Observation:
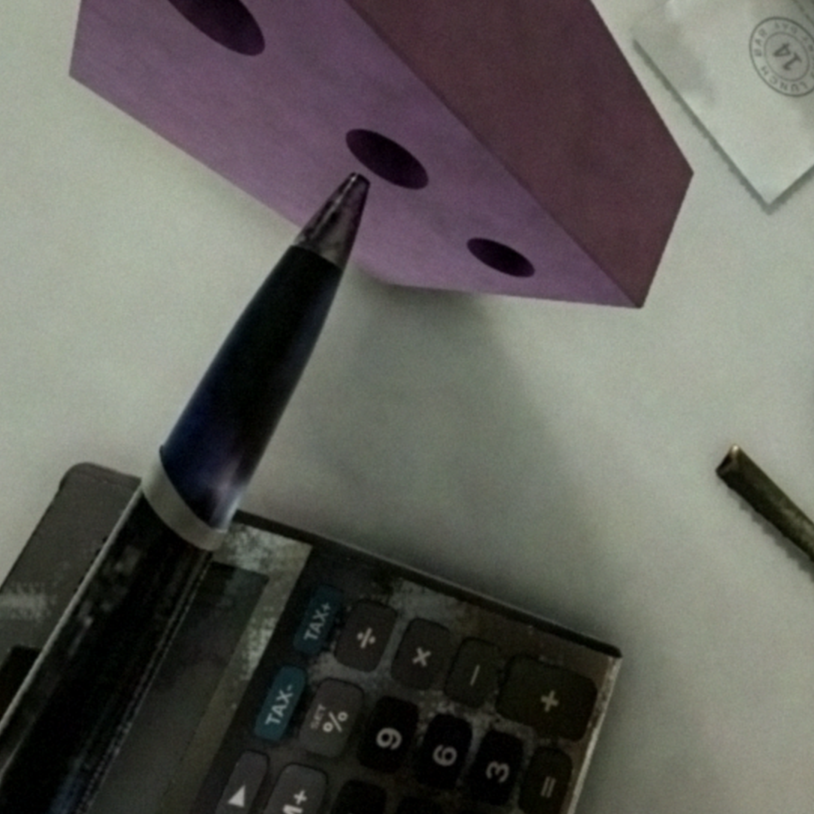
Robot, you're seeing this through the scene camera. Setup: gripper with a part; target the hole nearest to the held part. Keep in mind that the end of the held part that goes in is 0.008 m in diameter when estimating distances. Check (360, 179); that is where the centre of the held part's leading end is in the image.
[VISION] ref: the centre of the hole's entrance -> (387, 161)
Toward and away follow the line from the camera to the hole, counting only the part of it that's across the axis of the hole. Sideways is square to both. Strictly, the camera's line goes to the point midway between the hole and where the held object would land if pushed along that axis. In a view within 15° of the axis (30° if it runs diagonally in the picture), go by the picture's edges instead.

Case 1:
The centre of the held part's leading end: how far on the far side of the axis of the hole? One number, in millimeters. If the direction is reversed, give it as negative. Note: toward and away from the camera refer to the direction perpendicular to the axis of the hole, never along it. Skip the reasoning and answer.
4.3
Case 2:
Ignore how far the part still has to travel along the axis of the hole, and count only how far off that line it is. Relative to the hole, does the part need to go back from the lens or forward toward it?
Forward toward the lens, 4.3 mm.
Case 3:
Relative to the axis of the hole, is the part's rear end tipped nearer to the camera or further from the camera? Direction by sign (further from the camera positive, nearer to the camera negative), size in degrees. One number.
-1
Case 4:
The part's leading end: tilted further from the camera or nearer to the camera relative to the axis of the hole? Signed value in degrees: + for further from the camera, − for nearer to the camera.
1
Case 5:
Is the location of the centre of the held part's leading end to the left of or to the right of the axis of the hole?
left
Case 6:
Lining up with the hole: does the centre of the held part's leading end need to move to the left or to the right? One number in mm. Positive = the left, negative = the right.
-2.1
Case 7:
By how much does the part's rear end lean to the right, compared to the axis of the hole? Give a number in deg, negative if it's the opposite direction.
1
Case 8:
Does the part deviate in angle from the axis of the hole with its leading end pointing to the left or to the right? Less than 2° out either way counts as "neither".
neither
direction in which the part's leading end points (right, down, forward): [0.39, -0.89, 0.24]
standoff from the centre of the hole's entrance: 2.9 mm
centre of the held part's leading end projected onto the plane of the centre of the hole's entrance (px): (369, 163)
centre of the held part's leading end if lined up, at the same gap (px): (378, 177)
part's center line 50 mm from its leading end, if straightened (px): (182, 495)
